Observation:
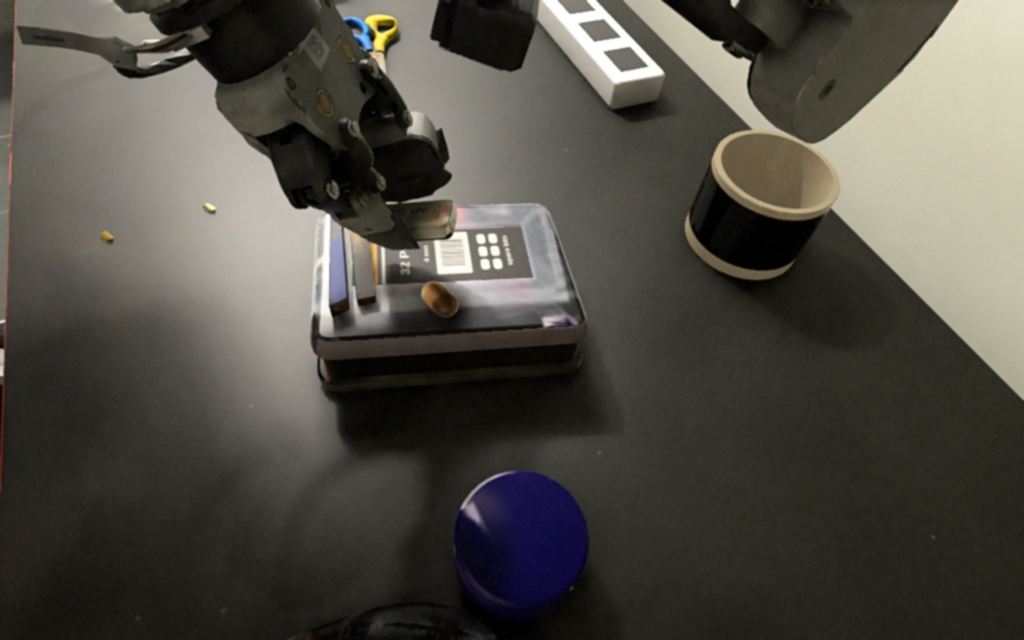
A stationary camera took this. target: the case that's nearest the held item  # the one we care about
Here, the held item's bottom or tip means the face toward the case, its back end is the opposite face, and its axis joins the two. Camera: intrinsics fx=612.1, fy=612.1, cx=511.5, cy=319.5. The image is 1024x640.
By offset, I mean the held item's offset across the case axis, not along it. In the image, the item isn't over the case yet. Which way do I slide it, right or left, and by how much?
Right, 20.3 mm

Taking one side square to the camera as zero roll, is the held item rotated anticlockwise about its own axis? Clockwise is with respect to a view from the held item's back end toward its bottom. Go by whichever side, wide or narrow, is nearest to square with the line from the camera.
no

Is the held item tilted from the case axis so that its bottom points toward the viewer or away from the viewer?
toward

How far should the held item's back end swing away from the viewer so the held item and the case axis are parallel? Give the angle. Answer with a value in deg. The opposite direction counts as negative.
-6

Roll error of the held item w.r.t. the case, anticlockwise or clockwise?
clockwise

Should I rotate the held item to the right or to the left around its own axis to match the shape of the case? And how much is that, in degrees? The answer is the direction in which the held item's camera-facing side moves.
13° right

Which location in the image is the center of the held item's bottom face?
[412, 229]

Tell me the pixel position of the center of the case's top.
[446, 263]

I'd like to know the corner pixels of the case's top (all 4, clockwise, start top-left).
[321, 209], [554, 201], [584, 322], [313, 340]

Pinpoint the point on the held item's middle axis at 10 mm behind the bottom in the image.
[407, 216]

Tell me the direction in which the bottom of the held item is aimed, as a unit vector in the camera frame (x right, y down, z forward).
[0.17, 0.64, 0.75]

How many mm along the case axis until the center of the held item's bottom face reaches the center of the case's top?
30.5 mm

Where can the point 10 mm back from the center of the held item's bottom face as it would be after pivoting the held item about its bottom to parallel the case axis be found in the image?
[411, 216]

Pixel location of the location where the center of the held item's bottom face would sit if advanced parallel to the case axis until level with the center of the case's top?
[414, 262]

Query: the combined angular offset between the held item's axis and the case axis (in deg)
15
